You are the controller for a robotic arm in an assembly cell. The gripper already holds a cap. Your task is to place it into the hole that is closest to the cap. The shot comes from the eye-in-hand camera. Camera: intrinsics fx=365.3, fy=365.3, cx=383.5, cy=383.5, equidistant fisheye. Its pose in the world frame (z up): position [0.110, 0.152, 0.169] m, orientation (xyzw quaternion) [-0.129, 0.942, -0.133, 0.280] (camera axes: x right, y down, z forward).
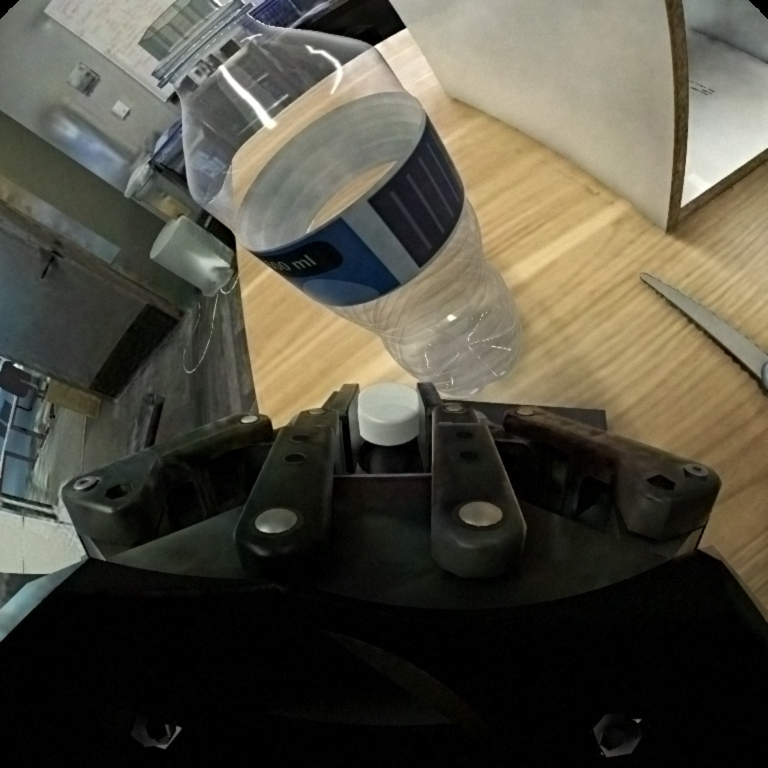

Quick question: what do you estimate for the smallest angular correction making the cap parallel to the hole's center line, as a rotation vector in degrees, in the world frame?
[-6, 6, 5]
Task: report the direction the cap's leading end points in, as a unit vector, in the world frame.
[0.13, 0.66, -0.74]
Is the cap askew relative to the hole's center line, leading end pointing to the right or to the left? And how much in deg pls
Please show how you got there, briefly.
Leading end at (389, 423)
10 mm back along its center line: (388, 402)
If it were straight, that would be at (383, 402)
The difference has a component of 4.5 px to the right
At about 2.71 px/mm, that's 4.5 / 2.71 = 1.7 mm
Its back end leans asin(1.7 / 10) = 10° that way, so its leading end points to the left
Answer: left, 10 degrees
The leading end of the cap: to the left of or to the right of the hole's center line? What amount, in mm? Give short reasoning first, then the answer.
Leading end at (389, 423), hole at (387, 451)
Gap along the axis ≈ 14.5 mm
Pushed straight in, it lands at (396, 449)
Its miss has a component of 9.0 px to the right
Scale that way ≈ 2.44 px/mm
Offset = 9.0 / 2.44 = 3.7 mm
Answer: right, 3.7 mm
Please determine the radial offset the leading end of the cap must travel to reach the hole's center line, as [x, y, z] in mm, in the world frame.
[2.7, 2.1, 1.5]
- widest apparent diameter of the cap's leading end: 66 px
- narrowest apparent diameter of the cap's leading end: 42 px
